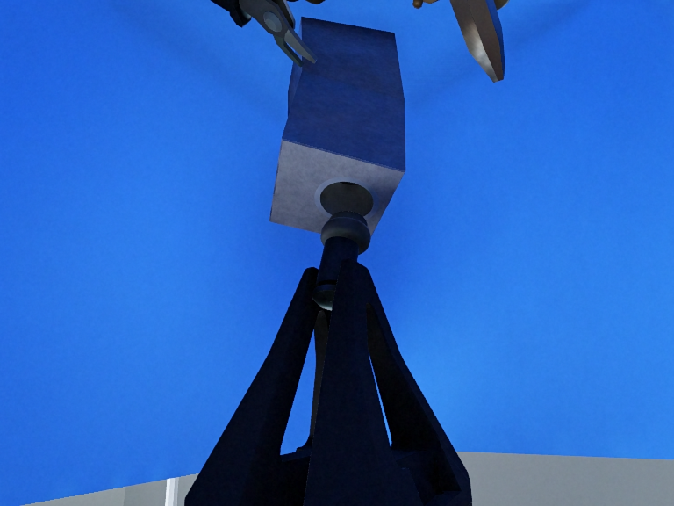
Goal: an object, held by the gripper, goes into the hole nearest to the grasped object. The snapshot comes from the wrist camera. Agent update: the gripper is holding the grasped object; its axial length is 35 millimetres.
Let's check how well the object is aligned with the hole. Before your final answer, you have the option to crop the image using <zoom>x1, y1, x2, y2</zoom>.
<zoom>300, 160, 420, 280</zoom>
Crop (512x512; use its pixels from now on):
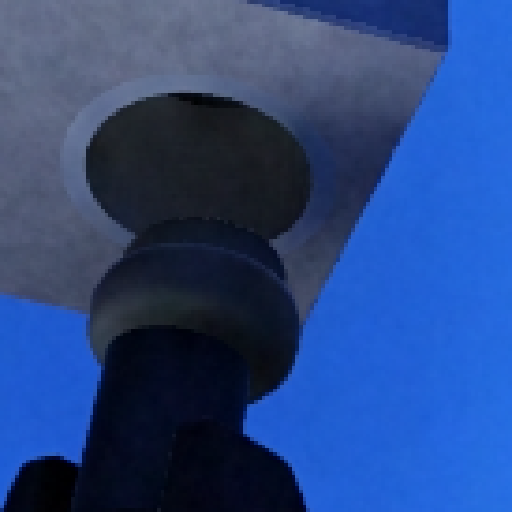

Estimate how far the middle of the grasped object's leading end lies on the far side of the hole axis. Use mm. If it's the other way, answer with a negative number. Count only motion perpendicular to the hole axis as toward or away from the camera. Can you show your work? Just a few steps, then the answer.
Leading end at (205,262), hole at (198,177)
Gap along the axis ≈ 8.6 mm
Pushed straight in, it lands at (212,194)
Its miss has a component of 15.4 px away from the camera
Scale that way ≈ 7.48 px/mm
Offset = 15.4 / 7.48 = 2.1 mm
So: 2.1

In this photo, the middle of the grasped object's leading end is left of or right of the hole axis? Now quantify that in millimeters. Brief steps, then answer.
Leading end at (205,262), hole at (198,177)
Gap along the axis ≈ 8.6 mm
Pushed straight in, it lands at (212,194)
Its miss has a component of 15.9 px right
Scale that way ≈ 10.65 px/mm
Offset = 15.9 / 10.65 = 1.5 mm
So: right, 1.5 mm

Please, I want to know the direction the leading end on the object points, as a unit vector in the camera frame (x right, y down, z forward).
[0.13, -0.80, 0.59]

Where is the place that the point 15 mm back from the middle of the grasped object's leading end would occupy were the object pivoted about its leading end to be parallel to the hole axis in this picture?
(191,393)
